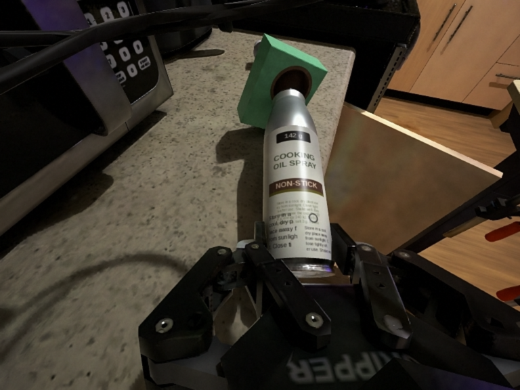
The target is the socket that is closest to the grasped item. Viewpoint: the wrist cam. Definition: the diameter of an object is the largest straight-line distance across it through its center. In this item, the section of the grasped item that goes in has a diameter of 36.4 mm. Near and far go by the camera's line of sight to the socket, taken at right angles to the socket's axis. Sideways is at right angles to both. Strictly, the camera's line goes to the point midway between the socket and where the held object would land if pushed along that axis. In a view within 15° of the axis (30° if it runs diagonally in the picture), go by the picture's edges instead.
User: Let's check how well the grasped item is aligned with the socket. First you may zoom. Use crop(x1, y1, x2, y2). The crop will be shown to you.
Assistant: crop(230, 30, 400, 200)
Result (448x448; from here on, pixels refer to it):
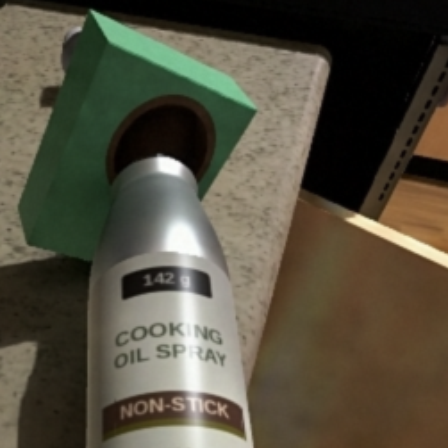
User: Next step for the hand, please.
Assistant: Tilt the grasped item's rear end 15 degrees right, pivoting on its leading end. Shift the grasped item 0.7 cm right and 0.4 cm towards the camera. Then slide it straight in.
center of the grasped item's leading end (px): (151, 179)
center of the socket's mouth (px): (160, 156)
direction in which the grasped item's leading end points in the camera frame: [0.02, -0.90, 0.44]
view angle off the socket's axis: 34 degrees
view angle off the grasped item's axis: 39 degrees
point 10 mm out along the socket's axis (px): (167, 168)
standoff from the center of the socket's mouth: 0.4 cm
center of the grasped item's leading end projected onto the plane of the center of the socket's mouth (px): (149, 173)
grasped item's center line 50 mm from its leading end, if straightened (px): (189, 250)
